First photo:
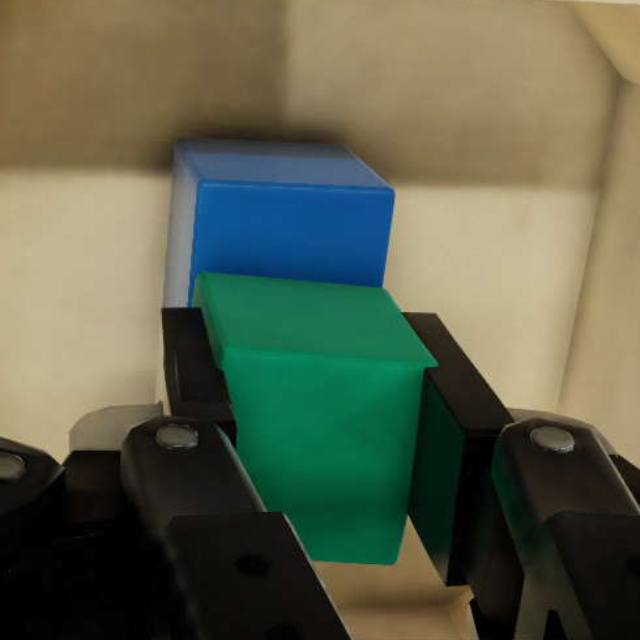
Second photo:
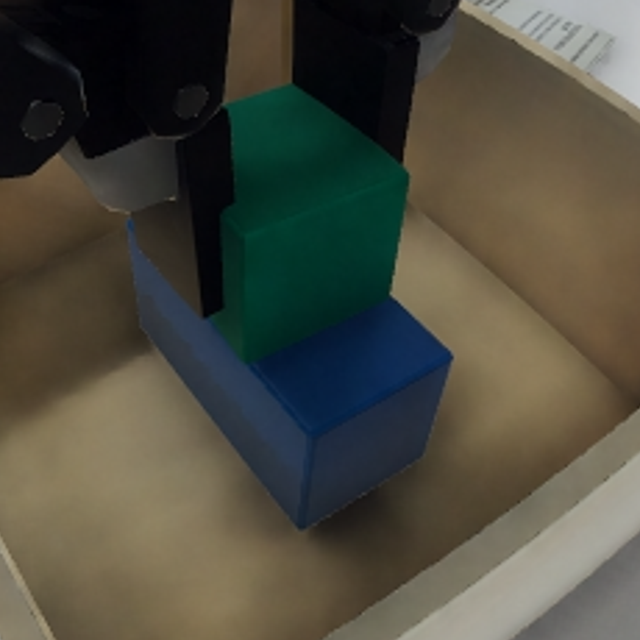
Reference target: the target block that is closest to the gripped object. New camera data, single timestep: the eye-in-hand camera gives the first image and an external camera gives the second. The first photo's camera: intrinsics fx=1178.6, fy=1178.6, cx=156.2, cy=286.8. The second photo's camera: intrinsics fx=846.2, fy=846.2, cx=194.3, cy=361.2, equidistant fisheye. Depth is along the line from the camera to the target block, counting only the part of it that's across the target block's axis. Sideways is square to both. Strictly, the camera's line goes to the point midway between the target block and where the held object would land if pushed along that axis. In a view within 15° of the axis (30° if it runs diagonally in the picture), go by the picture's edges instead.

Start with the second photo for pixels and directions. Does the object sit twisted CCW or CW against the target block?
It sits twisted 3° CW.
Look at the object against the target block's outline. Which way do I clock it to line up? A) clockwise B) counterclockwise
B
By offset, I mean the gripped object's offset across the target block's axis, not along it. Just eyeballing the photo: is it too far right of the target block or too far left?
It's too far left.
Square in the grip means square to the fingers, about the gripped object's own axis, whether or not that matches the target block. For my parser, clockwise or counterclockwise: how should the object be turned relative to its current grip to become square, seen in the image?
counterclockwise
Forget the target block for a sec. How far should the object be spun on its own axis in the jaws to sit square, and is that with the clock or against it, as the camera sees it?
5 degrees against the clock
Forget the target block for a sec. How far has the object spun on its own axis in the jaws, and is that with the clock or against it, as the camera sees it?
5 degrees with the clock
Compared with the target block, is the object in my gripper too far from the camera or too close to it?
It's too far from the camera.
